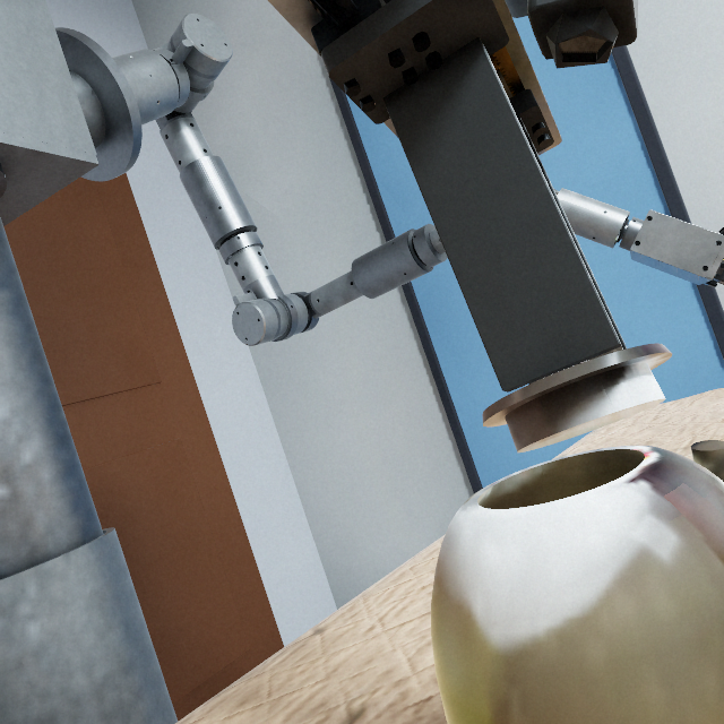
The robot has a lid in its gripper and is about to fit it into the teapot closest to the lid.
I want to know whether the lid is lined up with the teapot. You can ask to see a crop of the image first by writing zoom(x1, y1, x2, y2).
zoom(304, 150, 724, 570)
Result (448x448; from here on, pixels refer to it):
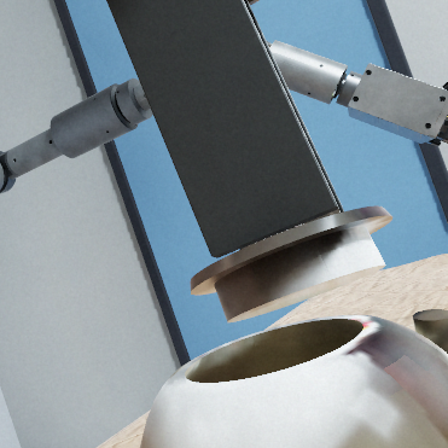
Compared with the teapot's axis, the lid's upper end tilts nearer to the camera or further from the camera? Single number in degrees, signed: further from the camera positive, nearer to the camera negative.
13
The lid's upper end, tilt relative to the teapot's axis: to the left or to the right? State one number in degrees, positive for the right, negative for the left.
-3
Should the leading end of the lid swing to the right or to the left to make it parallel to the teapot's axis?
left
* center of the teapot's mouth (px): (270, 349)
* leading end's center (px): (304, 295)
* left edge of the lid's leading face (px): (227, 322)
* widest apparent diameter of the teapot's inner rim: 185 px
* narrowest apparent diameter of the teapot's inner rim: 41 px
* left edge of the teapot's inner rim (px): (184, 373)
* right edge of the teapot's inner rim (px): (362, 323)
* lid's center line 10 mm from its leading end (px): (286, 253)
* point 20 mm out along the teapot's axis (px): (240, 263)
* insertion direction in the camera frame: [0.33, 0.95, -0.04]
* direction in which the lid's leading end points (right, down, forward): [0.31, 0.91, -0.27]
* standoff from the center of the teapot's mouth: 0.0090 m
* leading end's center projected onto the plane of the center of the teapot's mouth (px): (318, 334)
